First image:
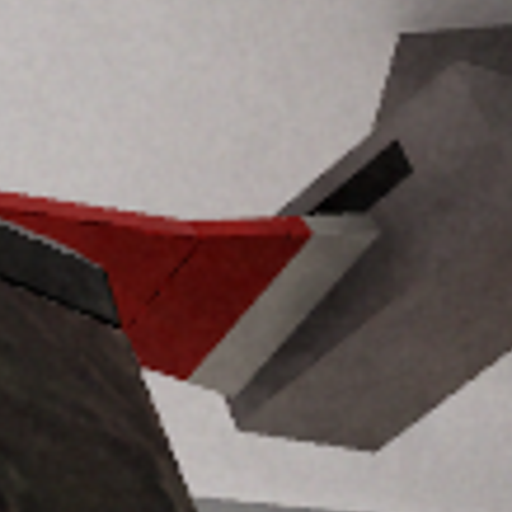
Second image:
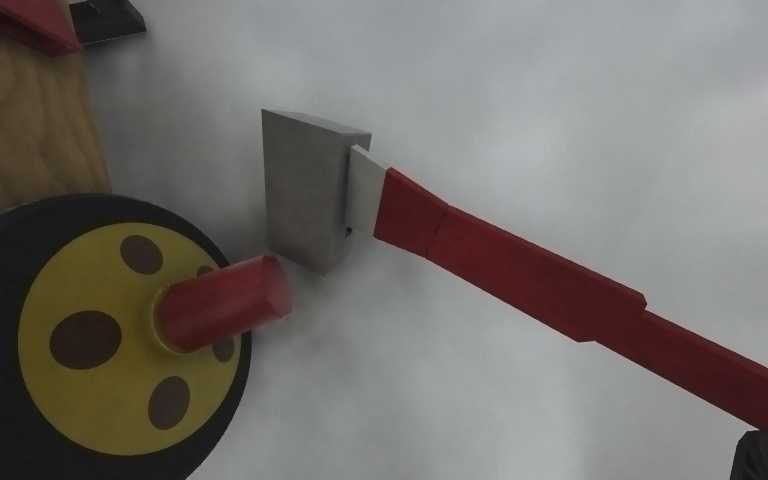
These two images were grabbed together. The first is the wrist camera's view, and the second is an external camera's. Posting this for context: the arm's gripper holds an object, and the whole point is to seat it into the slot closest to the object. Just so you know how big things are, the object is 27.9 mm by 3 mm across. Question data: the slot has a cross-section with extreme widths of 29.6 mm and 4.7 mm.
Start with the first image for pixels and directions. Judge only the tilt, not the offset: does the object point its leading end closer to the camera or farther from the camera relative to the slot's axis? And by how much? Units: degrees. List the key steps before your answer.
If it were straight, the object would be seen about 41° from end-on
It's seen about 33° from end-on
Its tail end leans 41 - 33 = 8° closer to the camera, so its leading end points farther from the camera
Final answer: 8° farther
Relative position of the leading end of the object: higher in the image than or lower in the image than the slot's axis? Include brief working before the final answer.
Leading end at (299, 306), slot at (317, 228)
Gap along the axis ≈ 1.0 mm
Pushed straight in, it lands at (305, 308)
Its miss has a component of 80.6 px down in the image
Scale that way ≈ 8.7 px/mm
Offset = 80.6 / 8.7 = 9.3 mm
Final answer: Lower
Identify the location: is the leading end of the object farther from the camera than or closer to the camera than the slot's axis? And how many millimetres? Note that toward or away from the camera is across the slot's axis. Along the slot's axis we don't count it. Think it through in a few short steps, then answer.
The first image: leading end at (299, 306), slot at (317, 228)
The second image: leading end at (349, 189), slot at (354, 200)
Let g be the gap along the axis, d the offset away from the first image's camera, and s the offset downward in the first image
s ≈ 9.3 mm
In the first image it looks 0.2 mm out along the axis: 0.65 g + 0.76 d - 0.02 s = 0.2
In the second image it looks -2.5 mm out along the axis: 0.92 g + 0.13 d - 0.37 s = -2.5
Solving: g = 1.1 mm, d = -0.4 mm
Final answer: 0.4 mm closer
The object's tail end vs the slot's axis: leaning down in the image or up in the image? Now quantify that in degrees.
3° down
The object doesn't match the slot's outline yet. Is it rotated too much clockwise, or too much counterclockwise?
It's rotated too much counterclockwise.
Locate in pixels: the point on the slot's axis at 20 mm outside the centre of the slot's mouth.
(201, 200)
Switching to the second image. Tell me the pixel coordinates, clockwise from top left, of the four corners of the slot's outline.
(357, 158), (364, 157), (351, 233), (345, 238)
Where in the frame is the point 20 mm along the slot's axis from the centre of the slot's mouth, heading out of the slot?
(406, 220)
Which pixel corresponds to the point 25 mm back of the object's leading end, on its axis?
(419, 225)
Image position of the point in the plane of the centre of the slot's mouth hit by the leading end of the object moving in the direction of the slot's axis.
(346, 188)
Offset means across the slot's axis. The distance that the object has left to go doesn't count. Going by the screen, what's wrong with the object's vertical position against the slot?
It's high
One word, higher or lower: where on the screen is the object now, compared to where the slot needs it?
higher
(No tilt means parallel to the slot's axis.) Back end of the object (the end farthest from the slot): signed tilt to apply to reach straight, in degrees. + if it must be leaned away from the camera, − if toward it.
5°
